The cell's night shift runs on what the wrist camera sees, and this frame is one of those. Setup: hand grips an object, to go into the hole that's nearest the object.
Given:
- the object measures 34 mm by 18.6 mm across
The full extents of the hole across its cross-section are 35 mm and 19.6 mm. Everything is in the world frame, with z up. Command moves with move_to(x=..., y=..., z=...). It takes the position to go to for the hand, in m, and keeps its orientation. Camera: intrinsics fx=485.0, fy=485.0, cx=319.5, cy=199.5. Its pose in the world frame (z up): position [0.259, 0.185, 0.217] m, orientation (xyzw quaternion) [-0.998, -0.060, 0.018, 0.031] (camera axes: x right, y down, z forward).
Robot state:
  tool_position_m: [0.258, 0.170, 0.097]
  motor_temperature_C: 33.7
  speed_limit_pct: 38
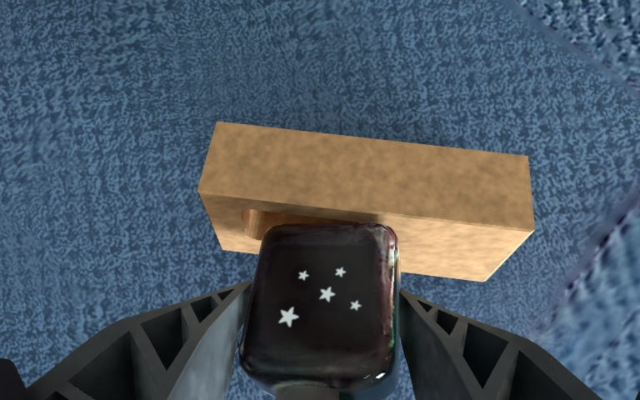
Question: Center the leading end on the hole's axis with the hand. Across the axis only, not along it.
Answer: move_to(x=0.250, y=0.168, z=0.093)
